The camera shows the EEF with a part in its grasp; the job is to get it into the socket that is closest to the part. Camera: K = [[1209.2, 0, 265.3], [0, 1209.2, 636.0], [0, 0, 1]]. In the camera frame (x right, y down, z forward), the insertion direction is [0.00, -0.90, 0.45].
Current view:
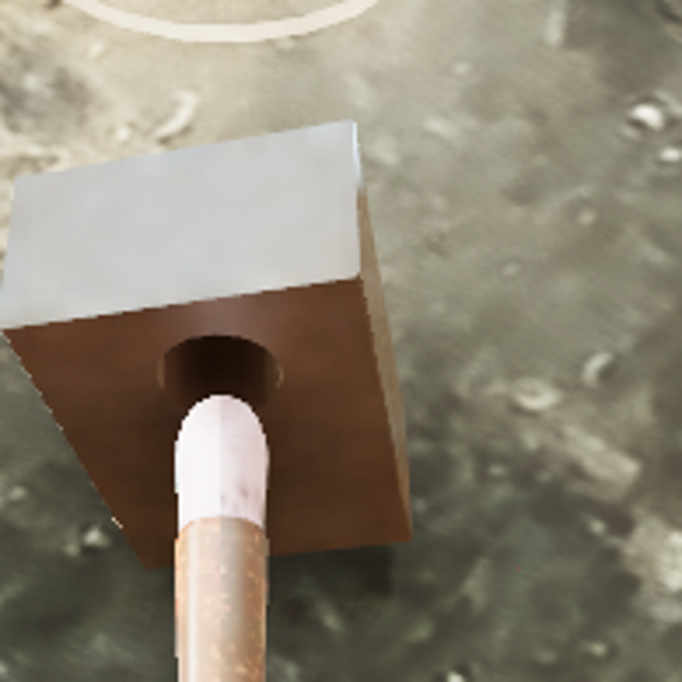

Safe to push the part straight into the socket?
Not yet. Tilt the part's back end 7 deg towards the camera, pivoting on its leading end. Then guide it straight in.
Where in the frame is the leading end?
(222, 399)
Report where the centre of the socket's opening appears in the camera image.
(219, 376)
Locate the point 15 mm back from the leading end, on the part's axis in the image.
(221, 528)
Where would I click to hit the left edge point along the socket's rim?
(155, 375)
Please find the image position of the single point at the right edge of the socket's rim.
(283, 378)
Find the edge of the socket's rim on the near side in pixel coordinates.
(220, 334)
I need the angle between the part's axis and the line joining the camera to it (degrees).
59
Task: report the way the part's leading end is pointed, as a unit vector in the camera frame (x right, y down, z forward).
[-0.01, -0.94, 0.34]
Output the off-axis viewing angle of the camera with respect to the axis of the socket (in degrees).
51
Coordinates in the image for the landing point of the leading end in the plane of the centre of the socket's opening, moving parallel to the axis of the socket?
(222, 378)
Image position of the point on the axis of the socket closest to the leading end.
(219, 398)
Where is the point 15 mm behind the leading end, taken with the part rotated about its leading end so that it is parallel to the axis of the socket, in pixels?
(219, 520)
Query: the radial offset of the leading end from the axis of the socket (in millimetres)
0.4
